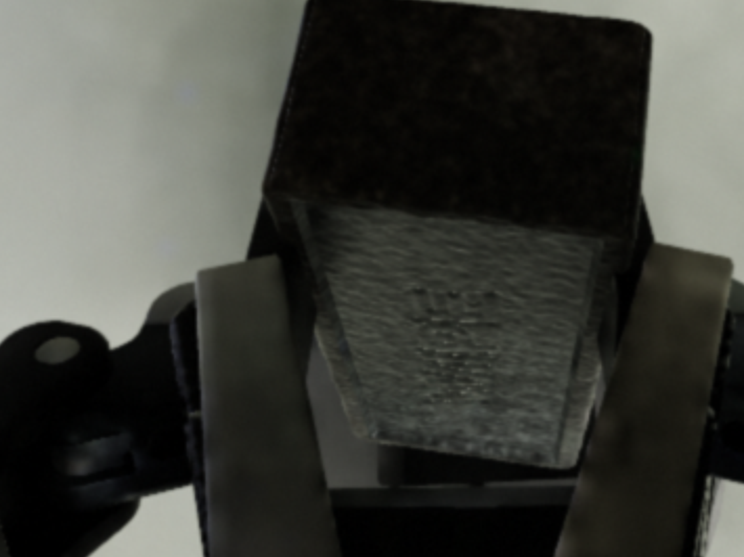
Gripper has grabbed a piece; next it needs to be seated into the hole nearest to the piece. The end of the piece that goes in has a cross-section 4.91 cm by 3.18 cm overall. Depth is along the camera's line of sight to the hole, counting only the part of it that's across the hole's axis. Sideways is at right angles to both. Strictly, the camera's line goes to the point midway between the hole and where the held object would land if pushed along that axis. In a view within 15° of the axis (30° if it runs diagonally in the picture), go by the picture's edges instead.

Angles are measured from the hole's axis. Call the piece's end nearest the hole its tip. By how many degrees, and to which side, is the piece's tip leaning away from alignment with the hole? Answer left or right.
8 degrees, left

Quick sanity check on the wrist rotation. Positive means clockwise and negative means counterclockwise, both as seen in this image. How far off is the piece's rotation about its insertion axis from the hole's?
9°

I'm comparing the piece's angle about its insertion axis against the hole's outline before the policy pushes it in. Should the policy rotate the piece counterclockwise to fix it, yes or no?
Yes.

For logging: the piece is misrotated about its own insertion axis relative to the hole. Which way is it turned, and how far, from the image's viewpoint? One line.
clockwise 9 degrees

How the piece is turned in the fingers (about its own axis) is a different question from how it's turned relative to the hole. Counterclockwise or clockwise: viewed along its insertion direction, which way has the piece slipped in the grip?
It has slipped clockwise in the grip.

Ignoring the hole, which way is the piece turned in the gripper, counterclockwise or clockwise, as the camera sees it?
It's turned clockwise in the gripper.

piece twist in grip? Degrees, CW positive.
+9°
